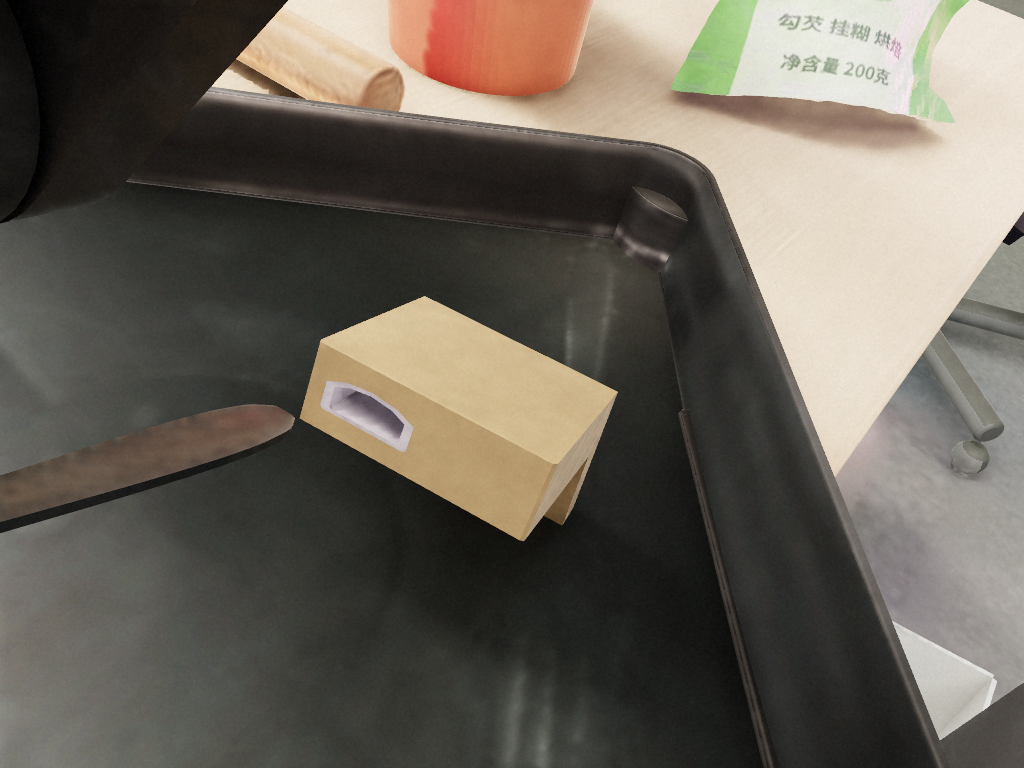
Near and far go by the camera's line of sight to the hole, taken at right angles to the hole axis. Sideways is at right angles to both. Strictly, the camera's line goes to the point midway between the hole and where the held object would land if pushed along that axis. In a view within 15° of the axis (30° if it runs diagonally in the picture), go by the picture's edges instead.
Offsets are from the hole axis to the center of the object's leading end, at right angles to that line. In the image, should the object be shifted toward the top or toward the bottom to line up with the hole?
Toward the bottom
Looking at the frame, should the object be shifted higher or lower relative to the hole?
Lower
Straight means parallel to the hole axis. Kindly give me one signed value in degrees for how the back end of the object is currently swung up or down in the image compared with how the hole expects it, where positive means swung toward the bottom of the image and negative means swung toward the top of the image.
-6.2°
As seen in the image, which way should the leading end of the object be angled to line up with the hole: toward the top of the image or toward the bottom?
top
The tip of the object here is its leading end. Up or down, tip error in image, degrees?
Down 6.2°
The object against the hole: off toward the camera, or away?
away
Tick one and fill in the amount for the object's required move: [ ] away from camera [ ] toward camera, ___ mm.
Toward camera, 7.9 mm
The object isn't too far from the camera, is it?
Yes, it is.
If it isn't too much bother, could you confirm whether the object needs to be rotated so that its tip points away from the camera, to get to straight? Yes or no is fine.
No
